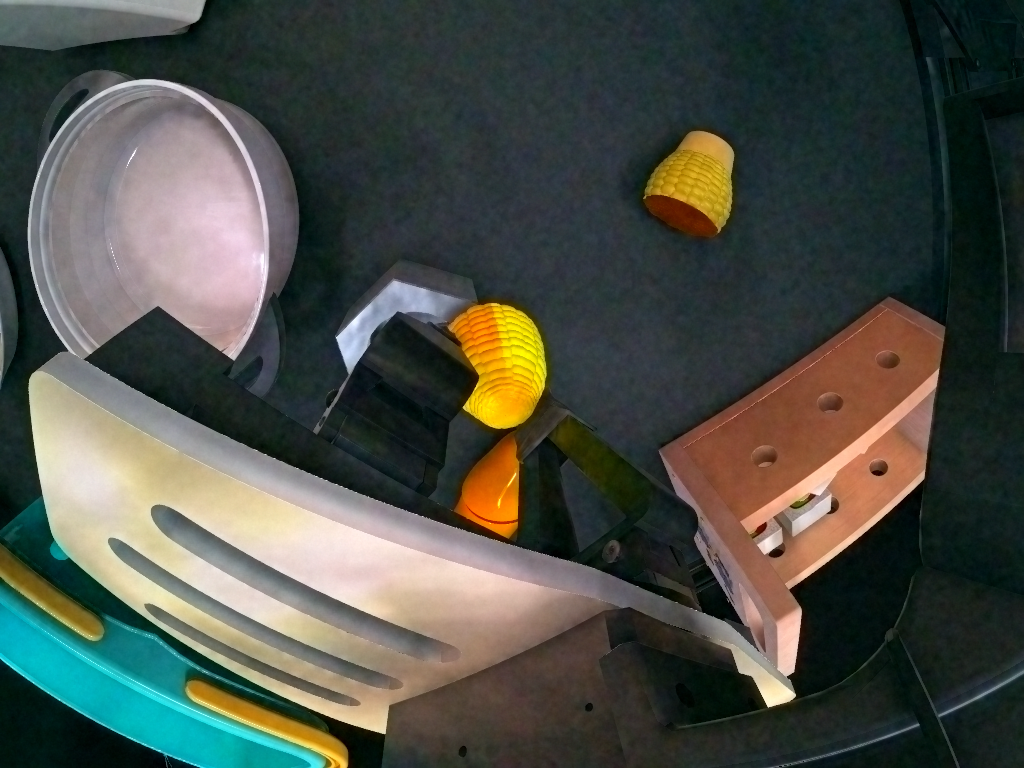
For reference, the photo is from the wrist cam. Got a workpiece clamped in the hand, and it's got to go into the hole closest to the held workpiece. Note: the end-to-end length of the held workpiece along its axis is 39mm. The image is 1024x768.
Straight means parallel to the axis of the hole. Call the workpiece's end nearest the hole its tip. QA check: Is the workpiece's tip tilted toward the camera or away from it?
The tip is tilted 11° toward the camera.
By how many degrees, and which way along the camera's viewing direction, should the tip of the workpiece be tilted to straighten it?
11° away from the camera
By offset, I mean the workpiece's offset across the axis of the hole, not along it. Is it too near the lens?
Yes
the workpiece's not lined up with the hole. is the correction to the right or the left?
to the left
